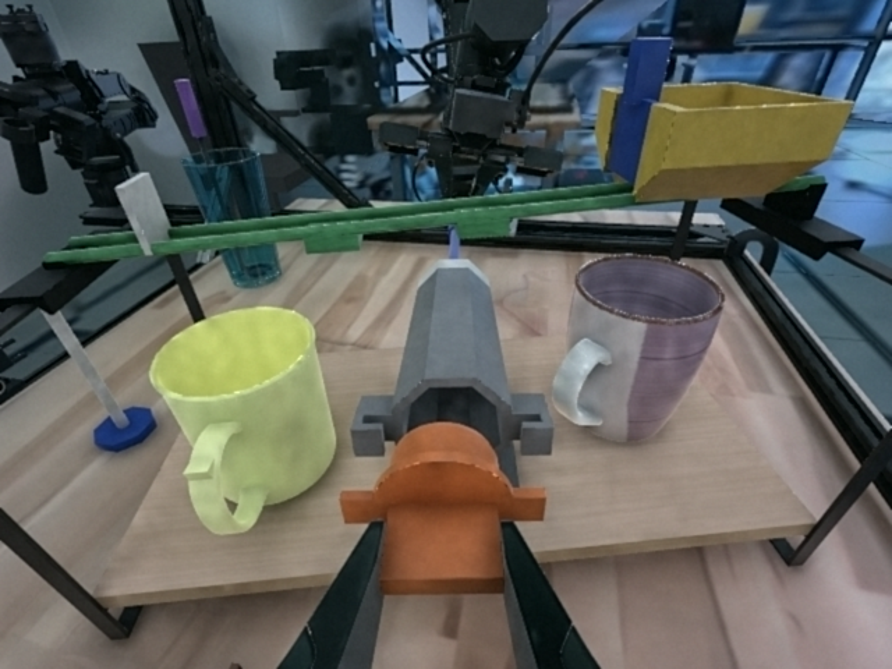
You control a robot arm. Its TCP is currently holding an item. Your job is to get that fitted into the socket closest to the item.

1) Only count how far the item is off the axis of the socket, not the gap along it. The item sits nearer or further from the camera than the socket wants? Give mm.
Nearer, 3 mm.

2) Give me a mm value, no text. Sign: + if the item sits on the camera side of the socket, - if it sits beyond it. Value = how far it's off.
3

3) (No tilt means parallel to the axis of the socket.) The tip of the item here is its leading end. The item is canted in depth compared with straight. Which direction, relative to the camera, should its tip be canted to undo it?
Away from the camera

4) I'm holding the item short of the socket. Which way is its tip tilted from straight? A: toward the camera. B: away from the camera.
A

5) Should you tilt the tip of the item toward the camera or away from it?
away

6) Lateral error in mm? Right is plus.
-3 mm

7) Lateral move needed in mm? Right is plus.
3 mm

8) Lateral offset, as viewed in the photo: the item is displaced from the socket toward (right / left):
Left
